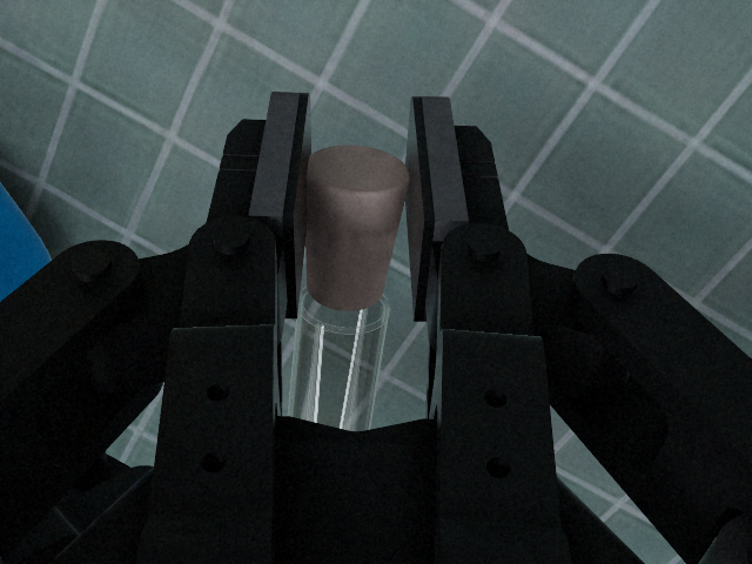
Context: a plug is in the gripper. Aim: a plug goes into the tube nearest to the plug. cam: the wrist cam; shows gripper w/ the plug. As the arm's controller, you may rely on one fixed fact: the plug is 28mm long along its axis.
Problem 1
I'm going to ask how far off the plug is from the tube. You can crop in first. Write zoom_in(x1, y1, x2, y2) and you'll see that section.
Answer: zoom_in(190, 100, 480, 390)
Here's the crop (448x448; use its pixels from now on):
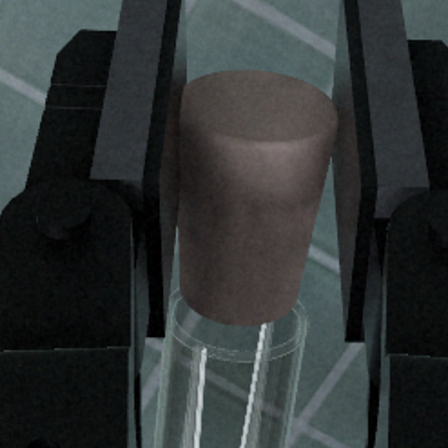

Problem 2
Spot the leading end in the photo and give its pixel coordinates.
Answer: (238, 293)

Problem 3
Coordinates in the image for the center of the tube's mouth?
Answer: (237, 313)

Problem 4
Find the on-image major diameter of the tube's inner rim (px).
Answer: 126 px

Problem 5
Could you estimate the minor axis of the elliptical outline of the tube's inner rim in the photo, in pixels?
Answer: 69 px

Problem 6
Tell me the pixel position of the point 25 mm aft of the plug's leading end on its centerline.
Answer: (256, 123)

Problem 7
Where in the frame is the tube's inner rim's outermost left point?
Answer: (174, 305)

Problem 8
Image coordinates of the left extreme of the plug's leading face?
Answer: (178, 286)

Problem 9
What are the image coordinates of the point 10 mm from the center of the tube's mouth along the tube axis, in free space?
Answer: (245, 249)

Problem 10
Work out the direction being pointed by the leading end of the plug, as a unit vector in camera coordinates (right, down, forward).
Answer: [-0.11, 0.82, 0.57]

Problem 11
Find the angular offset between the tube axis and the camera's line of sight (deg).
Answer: 57 degrees

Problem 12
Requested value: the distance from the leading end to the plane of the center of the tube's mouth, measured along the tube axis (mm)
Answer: 4 mm

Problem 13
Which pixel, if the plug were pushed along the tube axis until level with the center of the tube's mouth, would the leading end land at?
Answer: (234, 320)

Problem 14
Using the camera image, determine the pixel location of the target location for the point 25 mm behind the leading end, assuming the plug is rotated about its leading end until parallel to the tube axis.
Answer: (260, 119)

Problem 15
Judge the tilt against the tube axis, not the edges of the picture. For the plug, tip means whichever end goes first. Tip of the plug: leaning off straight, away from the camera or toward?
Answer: Away

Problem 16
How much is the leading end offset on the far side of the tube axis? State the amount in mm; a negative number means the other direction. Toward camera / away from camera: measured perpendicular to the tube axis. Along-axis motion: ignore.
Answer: -2

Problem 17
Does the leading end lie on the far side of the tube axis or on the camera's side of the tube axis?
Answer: Camera's side

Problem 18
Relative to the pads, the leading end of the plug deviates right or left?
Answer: Left

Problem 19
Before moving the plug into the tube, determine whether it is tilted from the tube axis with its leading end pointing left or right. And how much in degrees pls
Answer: Right, 1 degree

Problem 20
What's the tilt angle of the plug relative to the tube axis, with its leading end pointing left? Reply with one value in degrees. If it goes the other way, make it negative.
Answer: -1
